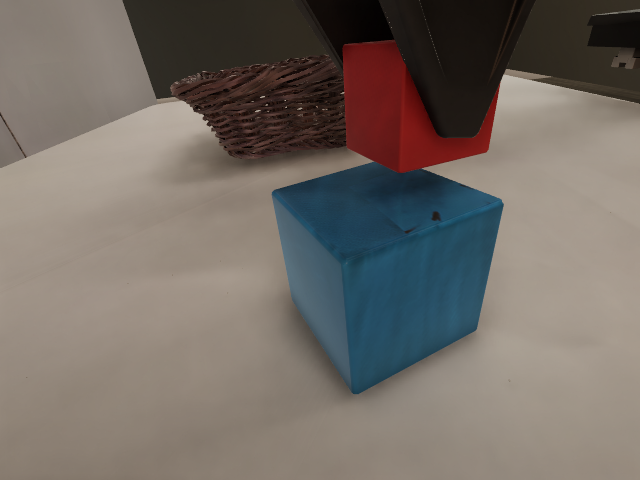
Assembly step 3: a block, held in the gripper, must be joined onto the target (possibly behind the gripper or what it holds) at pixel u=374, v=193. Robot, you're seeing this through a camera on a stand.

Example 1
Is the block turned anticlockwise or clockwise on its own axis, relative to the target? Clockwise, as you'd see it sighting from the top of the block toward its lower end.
Clockwise
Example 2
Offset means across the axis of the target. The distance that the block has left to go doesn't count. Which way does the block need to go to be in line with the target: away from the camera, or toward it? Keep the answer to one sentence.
It needs to go toward the camera.
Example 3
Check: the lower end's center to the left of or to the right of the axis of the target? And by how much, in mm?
11 mm right
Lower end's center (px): (412, 150)
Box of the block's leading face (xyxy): [345, 133, 489, 174]
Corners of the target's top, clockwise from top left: (269, 189), (391, 155), (507, 199), (343, 263)
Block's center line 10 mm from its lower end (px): (415, 115)
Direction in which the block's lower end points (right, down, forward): [0.07, 0.85, 0.52]
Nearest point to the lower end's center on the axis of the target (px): (373, 162)
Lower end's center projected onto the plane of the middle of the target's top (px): (411, 181)
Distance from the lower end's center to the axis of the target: 14 mm
